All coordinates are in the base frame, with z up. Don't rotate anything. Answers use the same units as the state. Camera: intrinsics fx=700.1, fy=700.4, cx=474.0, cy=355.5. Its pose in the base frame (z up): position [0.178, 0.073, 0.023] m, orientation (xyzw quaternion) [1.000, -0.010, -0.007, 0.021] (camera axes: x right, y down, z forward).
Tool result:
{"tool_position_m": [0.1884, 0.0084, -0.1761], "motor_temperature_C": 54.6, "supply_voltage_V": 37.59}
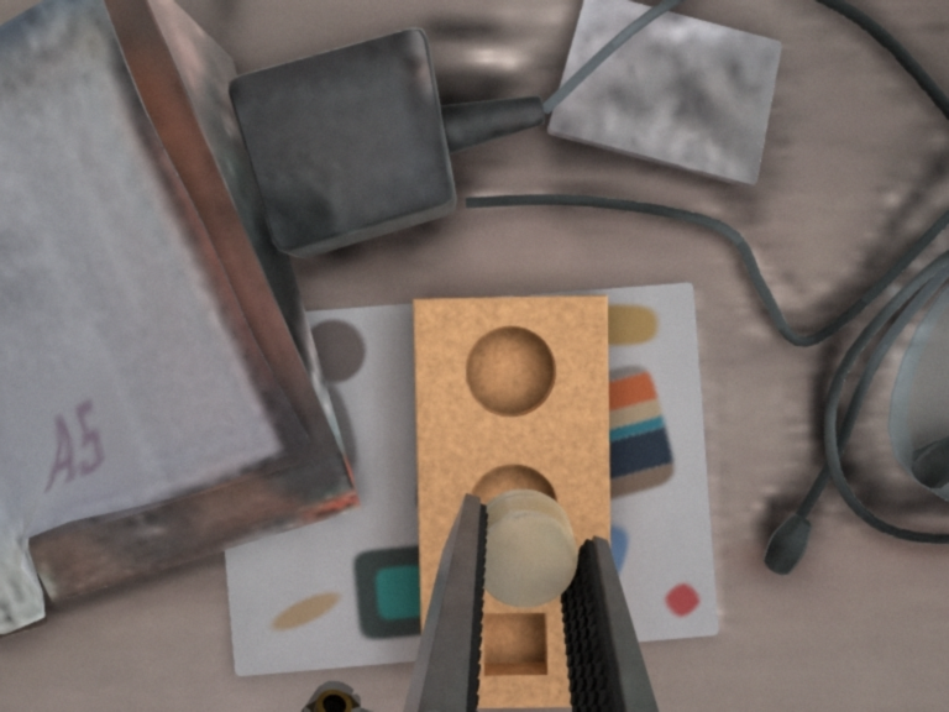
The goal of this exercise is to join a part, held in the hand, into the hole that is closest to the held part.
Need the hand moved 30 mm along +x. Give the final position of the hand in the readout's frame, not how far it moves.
[0.2184, 0.0084, -0.1761]
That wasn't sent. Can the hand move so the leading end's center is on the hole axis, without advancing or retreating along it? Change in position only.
[-0.0001, -0.0077, 0.0000]
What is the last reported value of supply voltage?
37.59 V
